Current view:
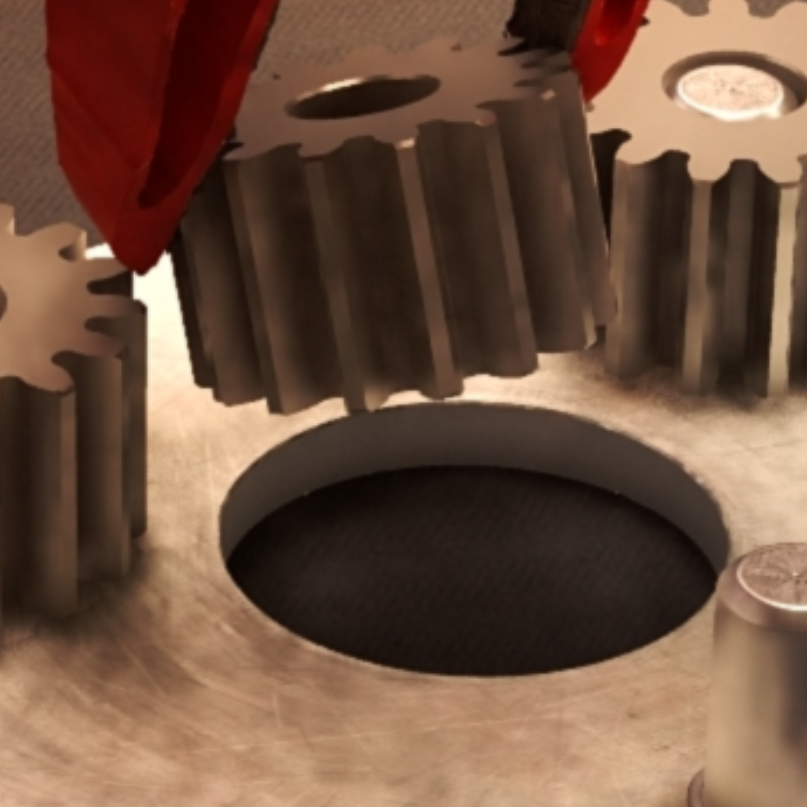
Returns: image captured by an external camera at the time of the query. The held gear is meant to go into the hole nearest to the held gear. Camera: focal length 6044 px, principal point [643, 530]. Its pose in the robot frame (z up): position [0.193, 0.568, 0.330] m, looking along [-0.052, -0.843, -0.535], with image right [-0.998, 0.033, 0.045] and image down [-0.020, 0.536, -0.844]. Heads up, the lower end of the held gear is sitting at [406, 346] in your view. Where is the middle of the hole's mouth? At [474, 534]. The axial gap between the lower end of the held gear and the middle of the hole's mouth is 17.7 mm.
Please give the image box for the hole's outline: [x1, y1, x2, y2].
[219, 403, 728, 673]
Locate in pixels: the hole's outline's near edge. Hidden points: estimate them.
[470, 676]
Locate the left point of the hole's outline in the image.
[217, 526]
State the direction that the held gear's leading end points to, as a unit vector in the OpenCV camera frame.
[0.16, 0.94, 0.31]
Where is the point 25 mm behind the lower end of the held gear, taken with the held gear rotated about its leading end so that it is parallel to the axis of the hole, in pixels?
[413, 122]
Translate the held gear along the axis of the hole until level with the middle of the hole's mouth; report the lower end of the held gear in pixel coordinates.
[402, 498]
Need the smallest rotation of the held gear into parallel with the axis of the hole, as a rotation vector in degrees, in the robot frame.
[-14, -11, 0]
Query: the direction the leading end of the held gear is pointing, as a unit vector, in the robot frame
[-0.19, 0.25, -0.95]
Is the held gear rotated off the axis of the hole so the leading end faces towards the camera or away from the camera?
towards
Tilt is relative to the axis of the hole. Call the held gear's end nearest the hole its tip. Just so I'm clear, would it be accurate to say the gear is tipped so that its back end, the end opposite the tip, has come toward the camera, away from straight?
No
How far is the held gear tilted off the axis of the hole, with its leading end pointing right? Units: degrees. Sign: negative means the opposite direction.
11
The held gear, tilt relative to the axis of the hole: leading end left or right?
right
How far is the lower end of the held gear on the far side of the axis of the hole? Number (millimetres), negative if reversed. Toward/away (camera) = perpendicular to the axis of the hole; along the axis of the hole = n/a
6
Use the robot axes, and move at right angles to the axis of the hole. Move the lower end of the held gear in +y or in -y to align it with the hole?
+y
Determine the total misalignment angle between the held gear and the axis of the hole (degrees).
18°
